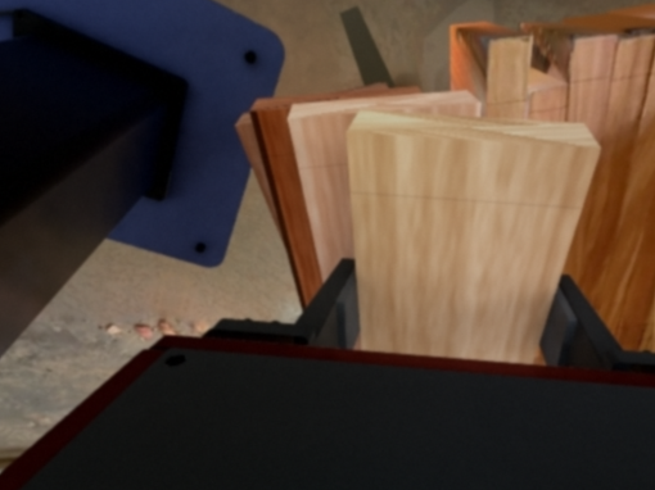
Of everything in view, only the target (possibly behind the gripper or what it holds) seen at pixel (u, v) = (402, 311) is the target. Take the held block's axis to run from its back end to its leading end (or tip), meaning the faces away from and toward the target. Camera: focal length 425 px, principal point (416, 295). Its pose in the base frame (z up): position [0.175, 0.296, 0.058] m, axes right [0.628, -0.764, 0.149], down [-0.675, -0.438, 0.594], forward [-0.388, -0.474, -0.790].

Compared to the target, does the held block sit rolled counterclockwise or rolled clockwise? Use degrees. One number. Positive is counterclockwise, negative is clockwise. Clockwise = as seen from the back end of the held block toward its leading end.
-4.3
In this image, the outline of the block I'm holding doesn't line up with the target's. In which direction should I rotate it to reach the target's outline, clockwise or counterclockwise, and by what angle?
Counterclockwise, 4.3°.
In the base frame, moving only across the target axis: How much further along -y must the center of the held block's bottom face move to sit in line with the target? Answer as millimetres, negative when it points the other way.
-12
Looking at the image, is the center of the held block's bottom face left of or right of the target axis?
right
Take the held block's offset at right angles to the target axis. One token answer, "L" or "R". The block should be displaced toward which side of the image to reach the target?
L
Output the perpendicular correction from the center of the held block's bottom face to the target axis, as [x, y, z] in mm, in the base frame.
[-14.9, 12.0, 0.0]
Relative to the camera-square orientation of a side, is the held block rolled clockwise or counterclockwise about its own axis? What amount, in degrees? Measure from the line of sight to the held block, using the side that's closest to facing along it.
clockwise, 3.0 degrees
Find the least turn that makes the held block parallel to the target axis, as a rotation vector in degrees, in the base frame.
[8, 11, 0]
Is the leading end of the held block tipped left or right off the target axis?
right
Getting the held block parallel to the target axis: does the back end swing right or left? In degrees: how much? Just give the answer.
right, 13.6 degrees
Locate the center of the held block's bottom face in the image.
(446, 329)
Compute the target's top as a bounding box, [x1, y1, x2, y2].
[286, 101, 482, 435]
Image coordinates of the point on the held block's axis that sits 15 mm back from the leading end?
(445, 352)
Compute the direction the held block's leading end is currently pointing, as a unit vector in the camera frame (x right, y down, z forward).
[0.08, -0.64, 0.77]
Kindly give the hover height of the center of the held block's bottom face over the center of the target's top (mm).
22 mm
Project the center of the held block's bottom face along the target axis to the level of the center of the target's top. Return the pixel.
(438, 302)
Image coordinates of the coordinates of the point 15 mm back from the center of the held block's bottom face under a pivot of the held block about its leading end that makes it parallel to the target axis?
(453, 351)
